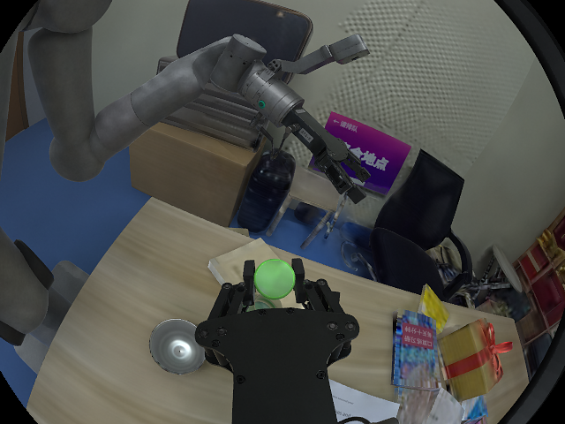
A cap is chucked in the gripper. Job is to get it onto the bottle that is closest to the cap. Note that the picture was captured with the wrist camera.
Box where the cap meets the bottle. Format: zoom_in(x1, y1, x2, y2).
zoom_in(230, 240, 330, 340)
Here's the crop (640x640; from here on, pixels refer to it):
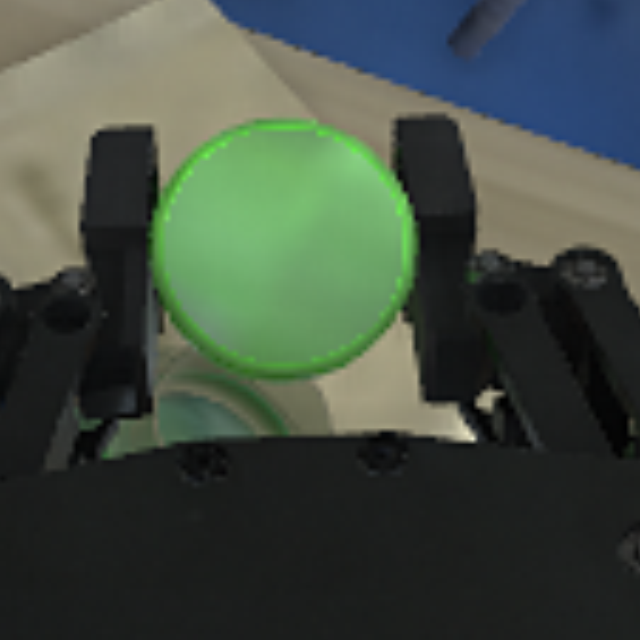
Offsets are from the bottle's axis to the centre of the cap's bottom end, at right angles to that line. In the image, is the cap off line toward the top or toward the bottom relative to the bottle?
Toward the top
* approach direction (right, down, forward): [-0.36, 0.68, 0.64]
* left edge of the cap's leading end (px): (157, 240)
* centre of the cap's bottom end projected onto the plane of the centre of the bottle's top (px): (236, 320)
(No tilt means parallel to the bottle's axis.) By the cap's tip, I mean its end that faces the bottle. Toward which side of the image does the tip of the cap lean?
Right
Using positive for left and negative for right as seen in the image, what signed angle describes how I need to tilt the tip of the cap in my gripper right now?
17.2°
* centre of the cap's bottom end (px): (280, 260)
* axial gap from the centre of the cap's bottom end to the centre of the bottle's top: 17.4 mm
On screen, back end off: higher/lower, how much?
Lower, 23.1°
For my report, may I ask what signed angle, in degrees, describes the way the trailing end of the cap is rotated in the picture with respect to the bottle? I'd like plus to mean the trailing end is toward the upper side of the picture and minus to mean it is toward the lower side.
-23.1°
